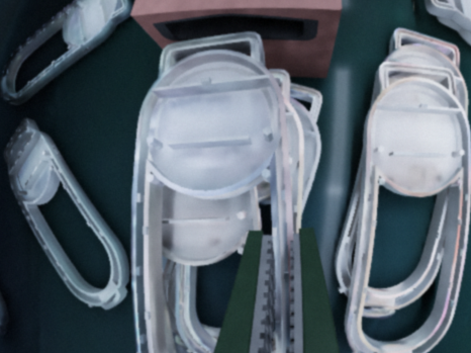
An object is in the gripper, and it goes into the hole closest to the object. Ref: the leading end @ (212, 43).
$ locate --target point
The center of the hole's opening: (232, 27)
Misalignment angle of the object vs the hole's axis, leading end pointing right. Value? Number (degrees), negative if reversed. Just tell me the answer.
-6
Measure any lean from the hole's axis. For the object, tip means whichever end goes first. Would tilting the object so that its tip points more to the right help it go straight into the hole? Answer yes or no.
yes
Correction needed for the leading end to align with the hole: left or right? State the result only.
right
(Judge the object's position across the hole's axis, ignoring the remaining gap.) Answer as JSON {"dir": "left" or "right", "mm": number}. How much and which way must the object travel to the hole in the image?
{"dir": "right", "mm": 8.2}
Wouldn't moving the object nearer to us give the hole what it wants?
Yes
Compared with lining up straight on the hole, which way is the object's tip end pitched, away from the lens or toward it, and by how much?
Away from the lens, 10°
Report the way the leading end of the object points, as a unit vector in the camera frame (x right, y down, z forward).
[-0.03, -0.93, 0.37]
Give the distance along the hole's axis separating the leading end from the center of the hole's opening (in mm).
5.0 mm
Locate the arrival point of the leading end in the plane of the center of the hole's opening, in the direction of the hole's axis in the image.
(214, 34)
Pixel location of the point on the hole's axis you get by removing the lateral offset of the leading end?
(231, 36)
